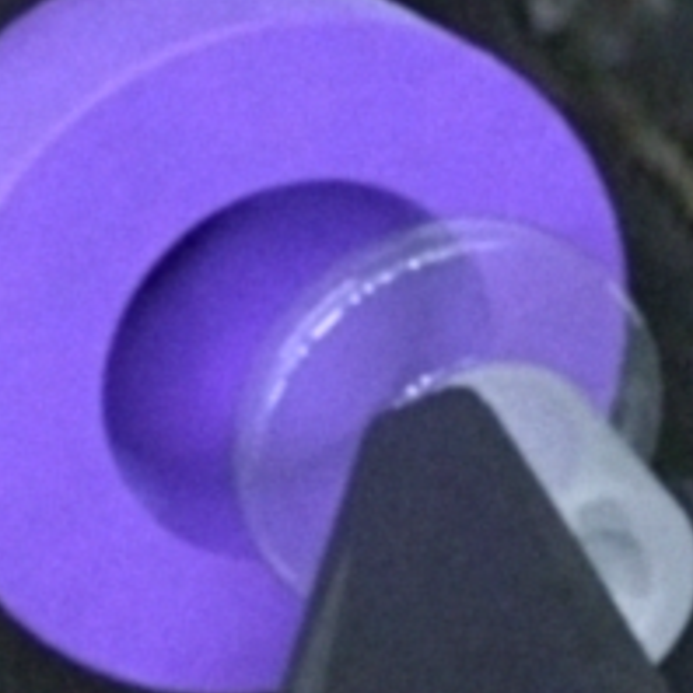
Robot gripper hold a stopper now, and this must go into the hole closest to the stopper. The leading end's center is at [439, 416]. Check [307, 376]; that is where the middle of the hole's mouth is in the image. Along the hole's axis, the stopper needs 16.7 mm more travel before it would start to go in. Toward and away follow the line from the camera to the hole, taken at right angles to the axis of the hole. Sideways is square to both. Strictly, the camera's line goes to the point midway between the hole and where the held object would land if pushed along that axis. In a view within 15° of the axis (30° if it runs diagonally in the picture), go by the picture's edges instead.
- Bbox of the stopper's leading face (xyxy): [225, 210, 636, 608]
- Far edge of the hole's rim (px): [421, 500]
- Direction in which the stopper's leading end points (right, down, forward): [-0.36, -0.35, 0.86]
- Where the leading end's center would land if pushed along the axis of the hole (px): [369, 345]
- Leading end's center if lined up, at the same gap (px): [371, 452]
